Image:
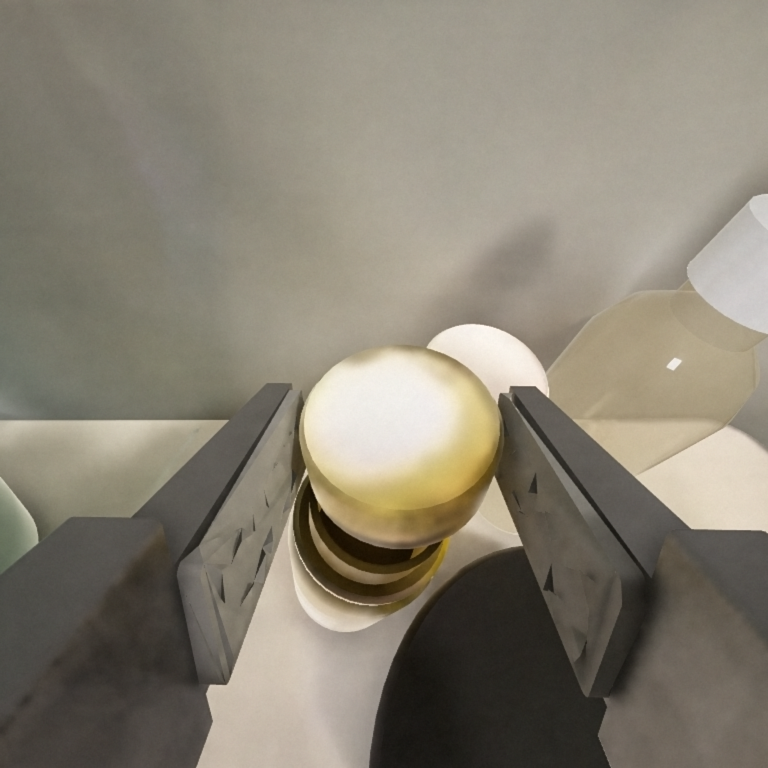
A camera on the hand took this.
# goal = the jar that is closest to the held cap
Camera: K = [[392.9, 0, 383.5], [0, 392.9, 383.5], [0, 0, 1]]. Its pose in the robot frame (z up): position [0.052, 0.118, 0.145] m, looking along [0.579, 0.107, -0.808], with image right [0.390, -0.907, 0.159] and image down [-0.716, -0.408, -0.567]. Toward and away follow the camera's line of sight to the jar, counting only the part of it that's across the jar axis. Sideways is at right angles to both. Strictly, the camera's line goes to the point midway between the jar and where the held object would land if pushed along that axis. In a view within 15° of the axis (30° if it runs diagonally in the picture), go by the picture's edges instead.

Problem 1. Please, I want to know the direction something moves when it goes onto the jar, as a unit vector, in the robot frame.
[0.00, 0.00, -1.00]
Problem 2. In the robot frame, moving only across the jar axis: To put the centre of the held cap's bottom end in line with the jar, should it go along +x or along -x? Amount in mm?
5.4 mm -x
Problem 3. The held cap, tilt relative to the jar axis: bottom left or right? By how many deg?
10° right
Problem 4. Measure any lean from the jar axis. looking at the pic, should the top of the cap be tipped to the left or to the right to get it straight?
right
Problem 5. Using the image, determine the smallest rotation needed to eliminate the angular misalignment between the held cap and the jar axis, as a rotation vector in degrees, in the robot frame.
[10, 1, 0]
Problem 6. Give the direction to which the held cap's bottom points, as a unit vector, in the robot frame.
[0.01, -0.17, -0.99]
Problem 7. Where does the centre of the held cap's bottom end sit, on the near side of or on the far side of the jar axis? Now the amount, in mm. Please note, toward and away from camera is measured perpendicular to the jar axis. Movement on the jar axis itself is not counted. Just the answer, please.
5.4 mm to the far side
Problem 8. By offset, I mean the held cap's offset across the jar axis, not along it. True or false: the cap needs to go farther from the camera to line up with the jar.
False
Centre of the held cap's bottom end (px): (399, 459)
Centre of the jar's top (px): (382, 495)
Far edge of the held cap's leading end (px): (428, 394)
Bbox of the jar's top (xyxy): [310, 432, 451, 573]
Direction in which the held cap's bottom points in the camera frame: [0.00, 0.62, 0.79]
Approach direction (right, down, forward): [-0.16, 0.57, 0.81]
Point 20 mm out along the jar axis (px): (404, 448)
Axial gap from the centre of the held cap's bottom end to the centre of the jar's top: 5.6 mm
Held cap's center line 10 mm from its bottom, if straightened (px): (410, 433)
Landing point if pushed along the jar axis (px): (393, 471)
